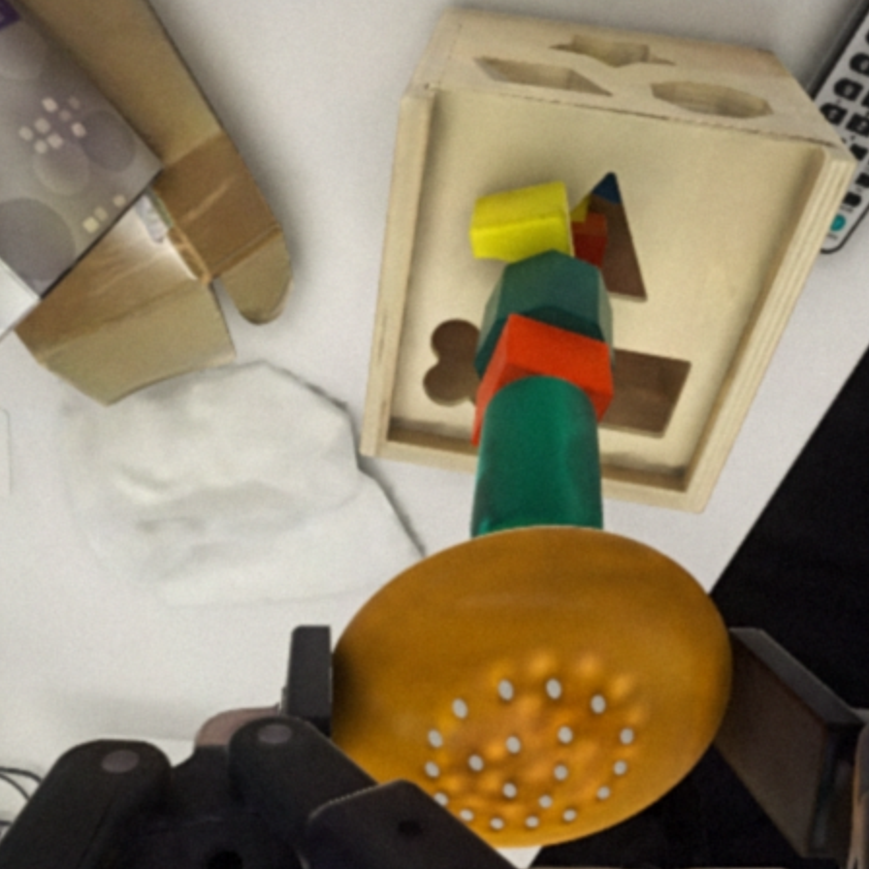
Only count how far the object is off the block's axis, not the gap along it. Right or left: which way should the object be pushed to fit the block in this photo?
It should be pushed to the right.

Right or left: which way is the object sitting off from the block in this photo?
left

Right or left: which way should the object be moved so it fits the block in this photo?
right

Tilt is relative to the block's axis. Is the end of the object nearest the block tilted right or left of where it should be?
left

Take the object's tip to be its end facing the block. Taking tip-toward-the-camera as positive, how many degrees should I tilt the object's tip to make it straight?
3 degrees

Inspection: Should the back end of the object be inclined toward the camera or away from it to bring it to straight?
The back end should be inclined 3° away from the camera.

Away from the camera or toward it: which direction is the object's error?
Toward the camera.

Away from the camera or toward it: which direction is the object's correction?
Away from the camera.
